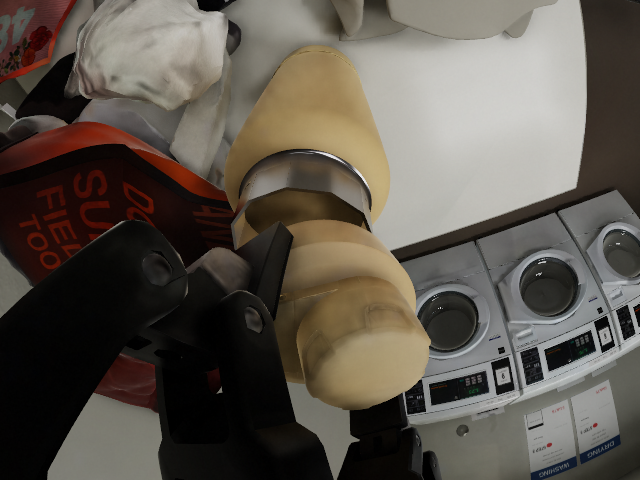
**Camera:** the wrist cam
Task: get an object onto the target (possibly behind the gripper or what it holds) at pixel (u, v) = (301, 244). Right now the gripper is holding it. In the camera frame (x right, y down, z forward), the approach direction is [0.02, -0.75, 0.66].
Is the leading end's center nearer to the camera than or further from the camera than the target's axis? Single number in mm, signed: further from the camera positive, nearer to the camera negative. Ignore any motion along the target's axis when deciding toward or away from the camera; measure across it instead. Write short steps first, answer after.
Leading end at (318, 296), target at (301, 244)
Gap along the axis ≈ 20.4 mm
Pushed straight on, it lands at (319, 258)
Its miss has a component of 12.6 px further from the camera
Scale that way ≈ 1.4 px/mm
Offset = 12.6 / 1.4 = 9.0 mm
Answer: 9.0
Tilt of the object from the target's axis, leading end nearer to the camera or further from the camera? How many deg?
24° further
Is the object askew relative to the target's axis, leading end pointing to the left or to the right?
Left
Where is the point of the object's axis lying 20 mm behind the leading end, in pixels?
(326, 328)
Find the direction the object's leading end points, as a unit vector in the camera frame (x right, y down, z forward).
[-0.14, -0.41, 0.90]
